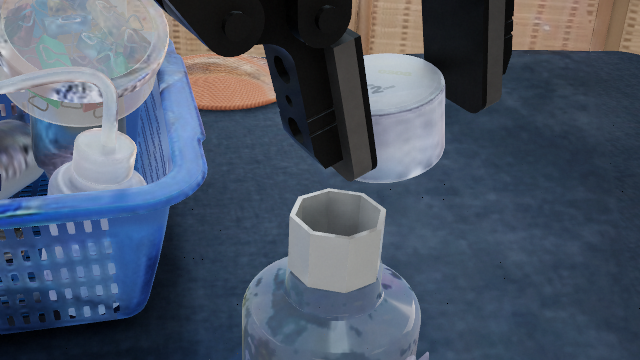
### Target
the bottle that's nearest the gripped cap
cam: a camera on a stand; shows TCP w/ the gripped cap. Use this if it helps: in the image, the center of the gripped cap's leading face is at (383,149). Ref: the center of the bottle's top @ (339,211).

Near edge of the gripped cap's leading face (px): (383,185)
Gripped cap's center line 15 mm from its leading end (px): (380,102)
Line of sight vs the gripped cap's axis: 56 deg
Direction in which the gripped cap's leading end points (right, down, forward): [0.11, 0.80, 0.59]
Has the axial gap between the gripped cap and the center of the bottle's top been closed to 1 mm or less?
No
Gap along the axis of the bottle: 17 mm
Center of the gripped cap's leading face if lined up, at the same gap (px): (343,156)
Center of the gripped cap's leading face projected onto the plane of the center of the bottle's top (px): (377,203)
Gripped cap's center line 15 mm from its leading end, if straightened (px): (389,98)
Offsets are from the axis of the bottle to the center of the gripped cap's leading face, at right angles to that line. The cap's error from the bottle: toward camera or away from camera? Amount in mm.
Away from camera, 6 mm.
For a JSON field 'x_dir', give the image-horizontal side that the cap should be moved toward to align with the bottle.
left
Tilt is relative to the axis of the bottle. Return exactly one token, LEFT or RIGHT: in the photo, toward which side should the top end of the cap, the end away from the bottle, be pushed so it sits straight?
RIGHT
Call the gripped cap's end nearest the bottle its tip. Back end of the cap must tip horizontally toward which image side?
Right
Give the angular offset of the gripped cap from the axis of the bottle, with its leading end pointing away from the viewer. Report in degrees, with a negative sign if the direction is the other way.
8
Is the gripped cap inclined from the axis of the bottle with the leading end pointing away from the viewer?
Yes
